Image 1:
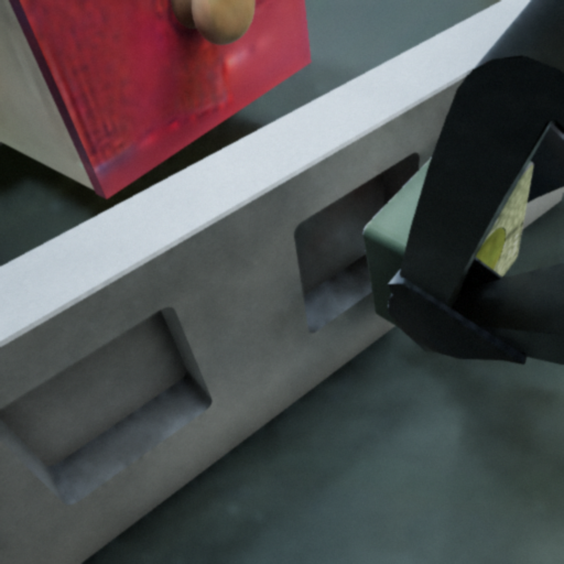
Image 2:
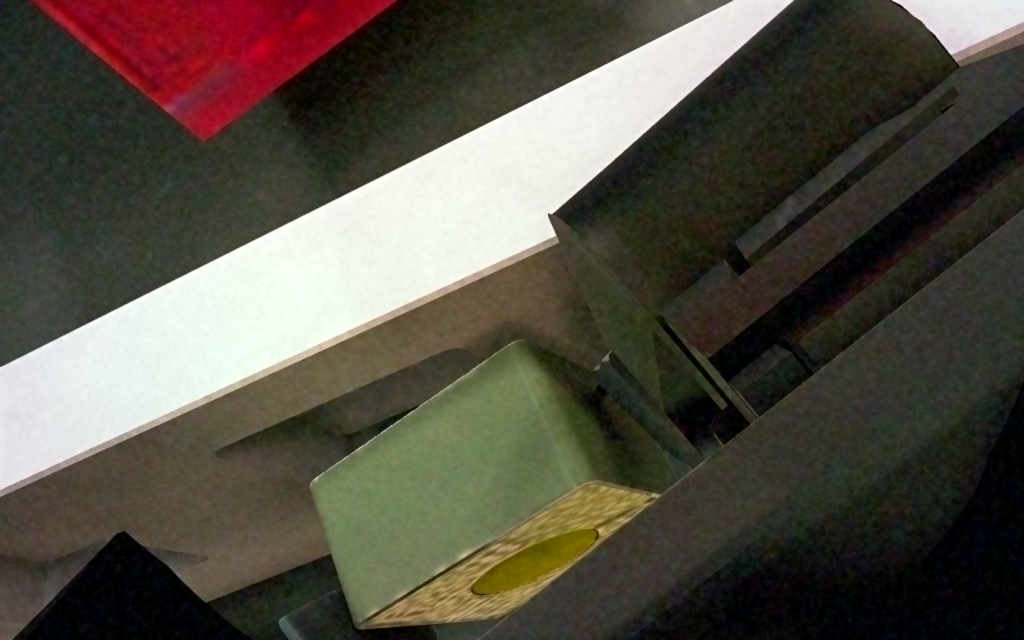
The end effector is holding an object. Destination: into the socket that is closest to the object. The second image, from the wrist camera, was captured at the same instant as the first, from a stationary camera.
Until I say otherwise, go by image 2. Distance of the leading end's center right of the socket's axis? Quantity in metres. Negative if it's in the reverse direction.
0.0118
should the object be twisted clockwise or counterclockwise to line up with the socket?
clockwise
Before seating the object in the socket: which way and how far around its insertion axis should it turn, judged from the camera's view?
clockwise 8°
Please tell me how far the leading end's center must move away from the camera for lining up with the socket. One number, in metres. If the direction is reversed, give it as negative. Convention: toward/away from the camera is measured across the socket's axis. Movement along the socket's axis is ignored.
0.0062
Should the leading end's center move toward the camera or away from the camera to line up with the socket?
Away
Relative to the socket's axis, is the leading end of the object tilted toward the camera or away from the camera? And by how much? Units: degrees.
Away, 2°
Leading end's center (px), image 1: (413, 228)
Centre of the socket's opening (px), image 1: (362, 247)
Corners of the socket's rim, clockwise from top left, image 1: (292, 227), (420, 148), (413, 261), (309, 336)
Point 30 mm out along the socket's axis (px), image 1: (452, 311)
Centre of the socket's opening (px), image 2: (399, 434)
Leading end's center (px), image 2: (479, 433)
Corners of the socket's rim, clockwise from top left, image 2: (207, 454), (459, 343), (559, 418), (356, 500)
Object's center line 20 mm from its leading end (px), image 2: (534, 558)
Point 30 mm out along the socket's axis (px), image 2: (442, 631)
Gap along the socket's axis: 0.0053 m
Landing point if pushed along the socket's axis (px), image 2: (471, 400)
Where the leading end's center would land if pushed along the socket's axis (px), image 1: (398, 218)
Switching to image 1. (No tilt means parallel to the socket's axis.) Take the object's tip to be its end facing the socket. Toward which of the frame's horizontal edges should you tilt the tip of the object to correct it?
Toward the top edge
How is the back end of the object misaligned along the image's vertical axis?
Tilted up
